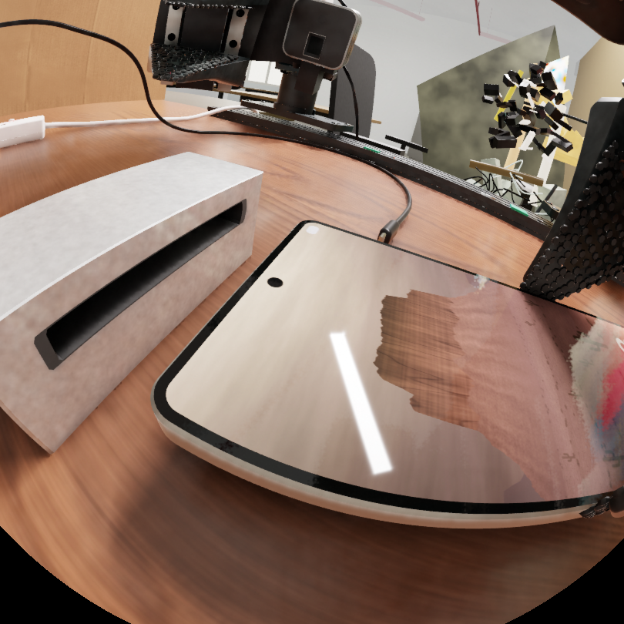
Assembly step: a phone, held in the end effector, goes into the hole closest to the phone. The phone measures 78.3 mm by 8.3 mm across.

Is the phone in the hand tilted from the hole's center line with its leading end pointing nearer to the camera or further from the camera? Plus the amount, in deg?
0°
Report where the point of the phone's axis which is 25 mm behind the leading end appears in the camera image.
(349, 324)
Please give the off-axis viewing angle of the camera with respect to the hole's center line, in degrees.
55
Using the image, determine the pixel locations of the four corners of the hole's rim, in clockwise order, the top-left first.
(44, 331), (242, 200), (240, 223), (60, 362)
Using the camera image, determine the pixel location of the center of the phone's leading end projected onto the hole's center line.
(246, 294)
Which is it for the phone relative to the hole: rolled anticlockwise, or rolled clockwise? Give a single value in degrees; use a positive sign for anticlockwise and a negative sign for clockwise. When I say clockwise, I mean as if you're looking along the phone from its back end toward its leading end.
0
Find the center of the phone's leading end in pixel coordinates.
(248, 286)
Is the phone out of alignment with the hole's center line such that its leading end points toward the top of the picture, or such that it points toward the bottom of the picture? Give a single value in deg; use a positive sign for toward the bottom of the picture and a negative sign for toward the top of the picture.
1
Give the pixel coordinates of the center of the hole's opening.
(170, 259)
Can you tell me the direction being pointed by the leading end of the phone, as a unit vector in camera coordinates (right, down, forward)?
[-0.94, -0.31, 0.16]
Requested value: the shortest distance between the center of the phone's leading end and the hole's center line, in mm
2.3
